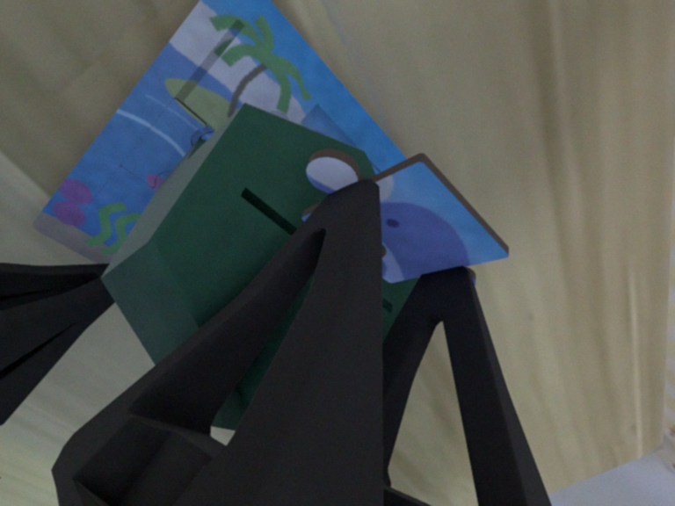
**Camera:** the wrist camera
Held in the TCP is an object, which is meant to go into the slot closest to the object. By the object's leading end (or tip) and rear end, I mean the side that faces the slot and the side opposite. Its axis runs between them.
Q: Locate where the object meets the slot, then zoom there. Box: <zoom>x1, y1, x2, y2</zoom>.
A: <zoom>150, 100, 500, 450</zoom>
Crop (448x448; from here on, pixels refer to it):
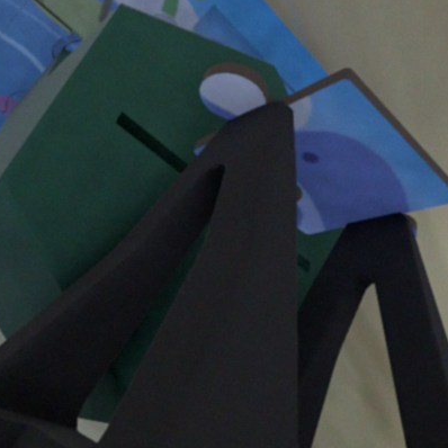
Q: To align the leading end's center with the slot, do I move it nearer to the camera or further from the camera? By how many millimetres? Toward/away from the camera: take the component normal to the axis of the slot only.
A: 3.2 mm nearer
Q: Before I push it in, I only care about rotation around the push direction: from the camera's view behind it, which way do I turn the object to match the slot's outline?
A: Clockwise
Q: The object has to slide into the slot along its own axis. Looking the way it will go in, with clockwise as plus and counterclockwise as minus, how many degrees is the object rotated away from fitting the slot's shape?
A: -4.4°
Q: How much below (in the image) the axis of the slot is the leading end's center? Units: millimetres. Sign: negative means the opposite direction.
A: -0.2
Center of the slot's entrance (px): (227, 203)
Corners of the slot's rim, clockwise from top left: (121, 111), (310, 262), (308, 273), (115, 122)
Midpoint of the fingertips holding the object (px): (326, 170)
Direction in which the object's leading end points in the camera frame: [-0.69, 0.23, 0.69]
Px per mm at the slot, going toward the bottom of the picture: 4.1
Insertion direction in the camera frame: [-0.69, 0.24, 0.69]
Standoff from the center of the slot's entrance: 7.1 mm
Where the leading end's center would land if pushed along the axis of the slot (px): (235, 199)
